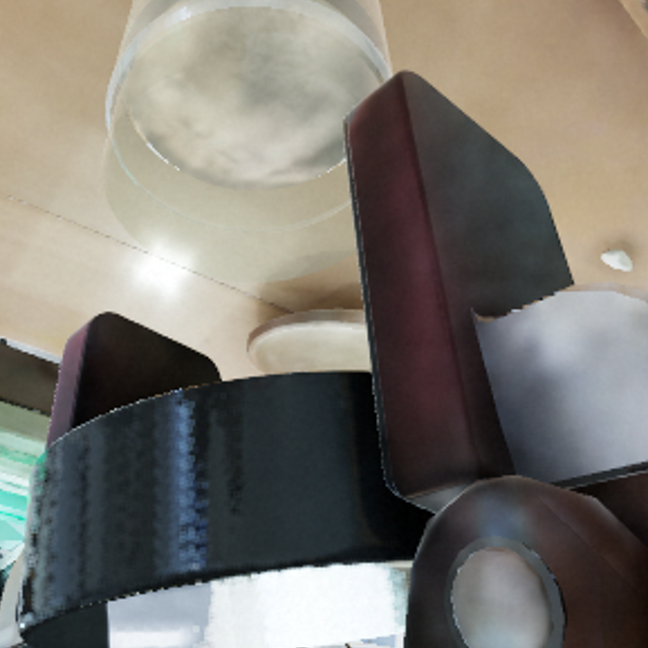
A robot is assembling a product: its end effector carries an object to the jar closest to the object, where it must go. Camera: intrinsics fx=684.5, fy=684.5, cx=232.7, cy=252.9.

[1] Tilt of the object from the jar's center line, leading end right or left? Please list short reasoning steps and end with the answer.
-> Leading end at (272, 474)
10 mm back along its center line: (286, 589)
If it were straight, that would be at (271, 586)
The difference has a component of 15.0 px right
At about 11.66 px/mm, that's 15.0 / 11.66 = 1.3 mm
Its back end leans asin(1.3 / 10) = 7° that way, so its leading end points left
Answer: left
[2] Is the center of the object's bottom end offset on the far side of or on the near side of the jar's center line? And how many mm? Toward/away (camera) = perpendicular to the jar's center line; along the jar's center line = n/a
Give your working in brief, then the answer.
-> Leading end at (272, 474), jar at (248, 190)
Gap along the axis ≈ 39.4 mm
Pushed straight on, it lands at (272, 192)
Its miss has a component of 1.9 px to the far side
Scale that way ≈ 5.53 px/mm
Offset = 1.9 / 5.53 = 0.3 mm
Answer: 0.3 mm to the far side
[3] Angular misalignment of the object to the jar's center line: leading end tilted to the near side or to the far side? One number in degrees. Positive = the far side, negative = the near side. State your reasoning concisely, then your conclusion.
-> Leading end at (272, 474)
10 mm back along its center line: (286, 589)
If it were straight, that would be at (271, 586)
The difference has a component of 4.2 px to the far side
At about 3.64 px/mm, that's 4.2 / 3.64 = 1.2 mm
Its back end leans asin(1.2 / 10) = 7° that way, so its leading end points to the near side
Answer: -7
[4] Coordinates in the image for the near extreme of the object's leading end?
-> (285, 370)
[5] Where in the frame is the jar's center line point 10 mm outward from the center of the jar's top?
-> (246, 245)
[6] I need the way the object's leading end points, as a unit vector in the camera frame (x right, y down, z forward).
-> [-0.09, -0.81, 0.58]
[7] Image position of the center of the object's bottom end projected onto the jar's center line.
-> (237, 471)
